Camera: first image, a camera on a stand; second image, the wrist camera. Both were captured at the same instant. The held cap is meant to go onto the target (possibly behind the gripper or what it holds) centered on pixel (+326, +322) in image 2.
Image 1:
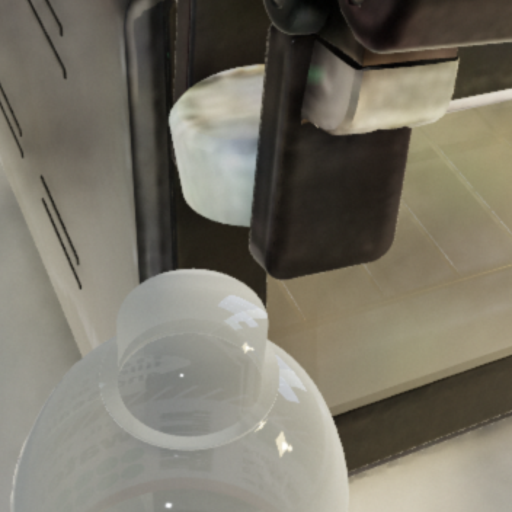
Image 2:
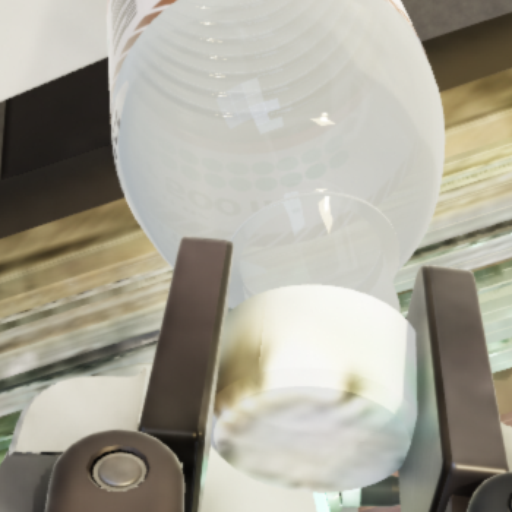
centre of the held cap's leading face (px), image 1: (268, 177)
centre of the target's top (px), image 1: (193, 321)
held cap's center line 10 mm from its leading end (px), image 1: (260, 122)
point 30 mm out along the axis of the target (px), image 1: (200, 178)
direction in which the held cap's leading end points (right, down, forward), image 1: [0.05, 0.82, 0.57]
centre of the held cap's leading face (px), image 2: (317, 353)
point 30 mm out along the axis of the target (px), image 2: (363, 475)
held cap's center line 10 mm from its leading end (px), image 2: (313, 416)
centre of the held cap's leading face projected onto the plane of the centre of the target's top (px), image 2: (294, 251)
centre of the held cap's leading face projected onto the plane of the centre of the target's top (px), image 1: (259, 269)
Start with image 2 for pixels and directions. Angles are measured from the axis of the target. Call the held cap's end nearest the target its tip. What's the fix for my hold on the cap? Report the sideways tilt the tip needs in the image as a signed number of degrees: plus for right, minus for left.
-13°
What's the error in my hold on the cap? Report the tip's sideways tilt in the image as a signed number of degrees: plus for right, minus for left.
13°
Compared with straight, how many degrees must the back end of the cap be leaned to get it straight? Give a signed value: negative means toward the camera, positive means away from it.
-3°
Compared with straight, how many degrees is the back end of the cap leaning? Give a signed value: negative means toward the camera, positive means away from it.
+3°
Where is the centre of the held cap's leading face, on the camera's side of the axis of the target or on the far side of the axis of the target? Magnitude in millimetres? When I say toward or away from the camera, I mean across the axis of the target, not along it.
16.2 mm to the camera's side
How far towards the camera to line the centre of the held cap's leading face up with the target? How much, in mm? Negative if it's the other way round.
-16.2
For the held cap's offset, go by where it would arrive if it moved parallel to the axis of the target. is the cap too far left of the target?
yes
